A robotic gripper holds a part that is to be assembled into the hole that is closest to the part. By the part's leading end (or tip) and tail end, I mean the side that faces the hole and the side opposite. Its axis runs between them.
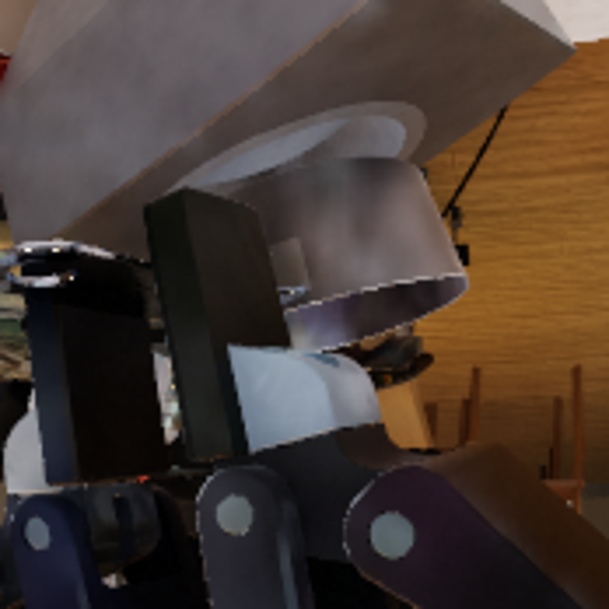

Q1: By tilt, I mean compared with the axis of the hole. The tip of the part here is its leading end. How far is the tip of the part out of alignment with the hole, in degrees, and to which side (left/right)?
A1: 9 degrees, right
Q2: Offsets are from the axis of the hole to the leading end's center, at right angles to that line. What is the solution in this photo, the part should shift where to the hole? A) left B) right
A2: A
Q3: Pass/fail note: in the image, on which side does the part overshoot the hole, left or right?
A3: Right
